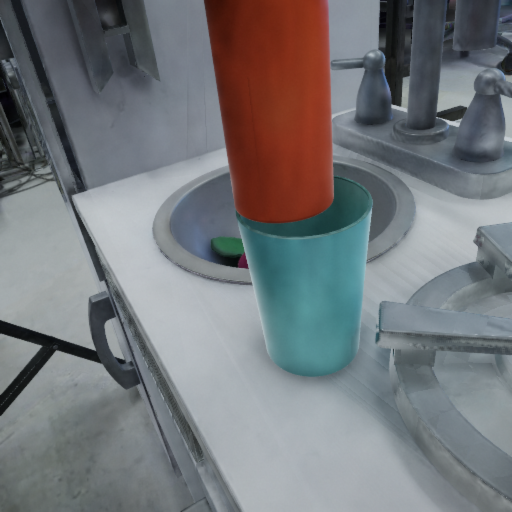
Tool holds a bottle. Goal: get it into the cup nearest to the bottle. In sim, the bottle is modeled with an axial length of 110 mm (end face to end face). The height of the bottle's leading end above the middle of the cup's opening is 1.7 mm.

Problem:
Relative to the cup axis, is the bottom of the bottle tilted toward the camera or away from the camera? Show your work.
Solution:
If it were straight, the bottle would be seen about 62° from end-on
It's seen about 66° from end-on
Its top leans 66 - 62 = 4° away from the camera, so its bottom points toward the camera
So: Toward
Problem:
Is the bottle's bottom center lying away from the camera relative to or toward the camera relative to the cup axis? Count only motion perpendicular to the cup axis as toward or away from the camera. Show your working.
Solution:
Bottom at (284, 203), cup at (302, 202)
Gap along the axis ≈ 1.7 mm
Pushed straight in, it lands at (284, 207)
Its miss has a component of 3.7 px toward the camera
Scale that way ≈ 1.36 px/mm
Offset = 3.7 / 1.36 = 2.7 mm
So: Toward
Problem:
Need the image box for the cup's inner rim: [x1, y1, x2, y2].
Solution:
[238, 174, 368, 236]
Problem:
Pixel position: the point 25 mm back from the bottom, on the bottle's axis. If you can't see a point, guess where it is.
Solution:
(277, 130)
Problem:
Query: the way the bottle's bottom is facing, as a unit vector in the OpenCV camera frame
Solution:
[0.11, 0.86, 0.49]
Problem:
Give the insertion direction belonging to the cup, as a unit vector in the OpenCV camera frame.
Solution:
[0.12, 0.82, 0.55]
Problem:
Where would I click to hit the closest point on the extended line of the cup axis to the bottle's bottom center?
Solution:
(302, 197)
